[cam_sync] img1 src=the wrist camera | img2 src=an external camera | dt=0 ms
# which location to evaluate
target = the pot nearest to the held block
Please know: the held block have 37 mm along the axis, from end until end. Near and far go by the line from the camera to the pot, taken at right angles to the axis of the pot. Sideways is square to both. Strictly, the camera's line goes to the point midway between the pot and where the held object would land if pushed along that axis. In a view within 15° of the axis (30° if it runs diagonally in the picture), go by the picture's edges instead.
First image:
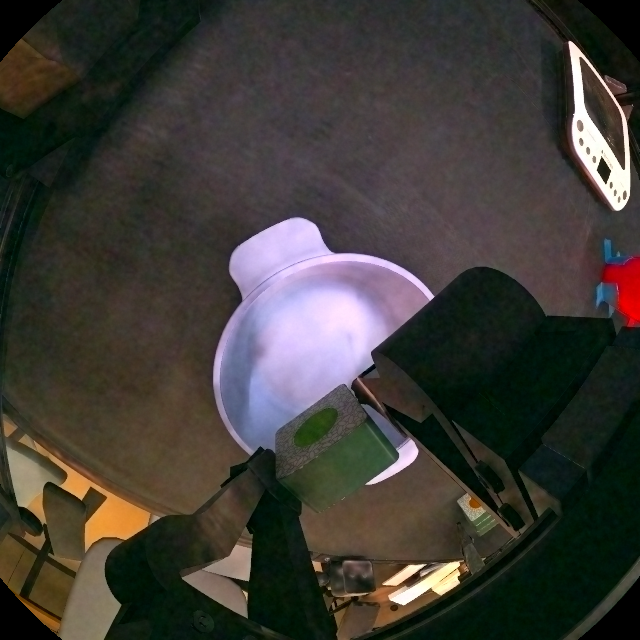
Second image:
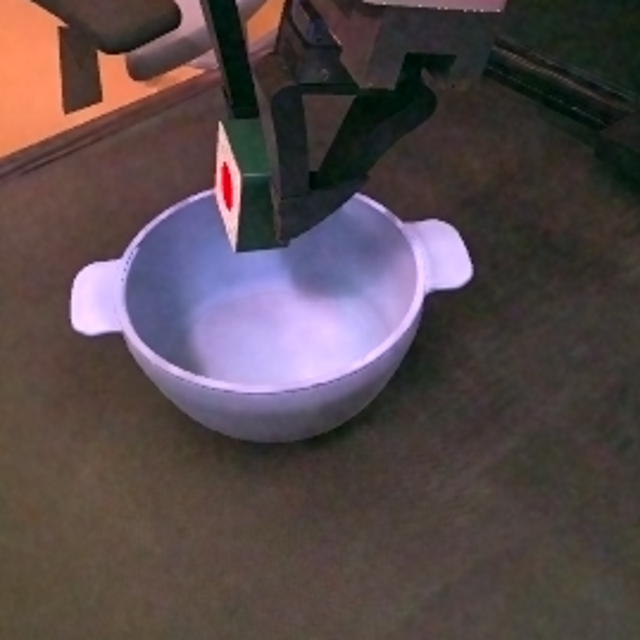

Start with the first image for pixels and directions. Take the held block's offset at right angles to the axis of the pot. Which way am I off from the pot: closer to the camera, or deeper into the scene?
Deeper into the scene.
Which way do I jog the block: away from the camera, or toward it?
toward
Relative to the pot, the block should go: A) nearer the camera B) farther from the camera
A
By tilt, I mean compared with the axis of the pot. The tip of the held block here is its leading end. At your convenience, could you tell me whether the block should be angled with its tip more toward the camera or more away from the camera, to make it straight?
Toward
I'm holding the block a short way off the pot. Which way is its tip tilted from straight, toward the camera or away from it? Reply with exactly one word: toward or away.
away
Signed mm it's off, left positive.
15.6 mm
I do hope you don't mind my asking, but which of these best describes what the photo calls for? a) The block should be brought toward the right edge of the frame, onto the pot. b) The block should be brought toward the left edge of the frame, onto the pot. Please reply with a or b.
a
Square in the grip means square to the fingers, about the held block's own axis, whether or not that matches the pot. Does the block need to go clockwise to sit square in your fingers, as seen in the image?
No
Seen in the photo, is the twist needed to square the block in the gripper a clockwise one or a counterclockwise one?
It's a counterclockwise twist.
